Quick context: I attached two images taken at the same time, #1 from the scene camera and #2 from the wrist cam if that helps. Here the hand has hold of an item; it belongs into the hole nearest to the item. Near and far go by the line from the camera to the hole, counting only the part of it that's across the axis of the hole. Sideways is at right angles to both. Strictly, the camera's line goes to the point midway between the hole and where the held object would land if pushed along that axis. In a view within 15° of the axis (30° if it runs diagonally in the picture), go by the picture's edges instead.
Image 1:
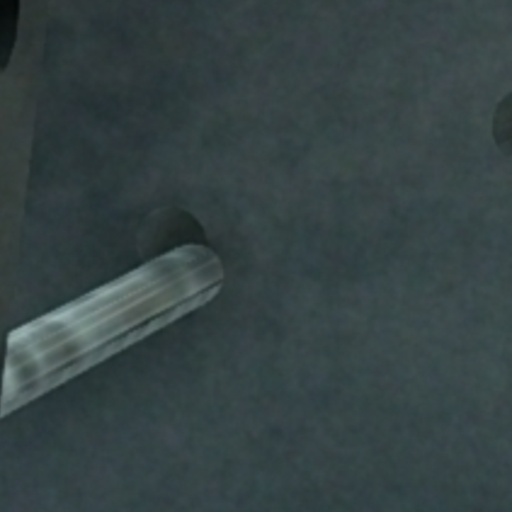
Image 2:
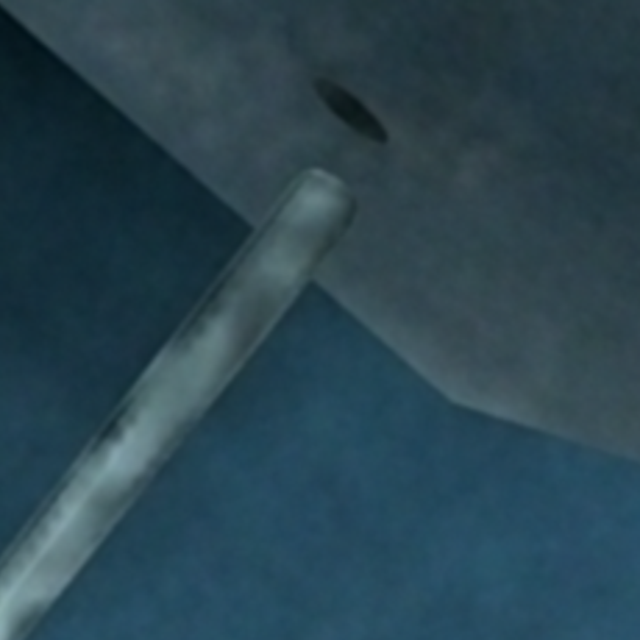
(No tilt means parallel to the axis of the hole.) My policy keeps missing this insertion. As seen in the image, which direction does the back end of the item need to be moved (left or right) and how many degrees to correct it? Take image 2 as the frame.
Left, 2 degrees
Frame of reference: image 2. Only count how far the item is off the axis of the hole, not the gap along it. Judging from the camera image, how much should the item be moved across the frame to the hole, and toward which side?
2.2 mm toward the left
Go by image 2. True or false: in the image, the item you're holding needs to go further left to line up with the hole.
True
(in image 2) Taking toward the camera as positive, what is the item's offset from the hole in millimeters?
-2.6 mm
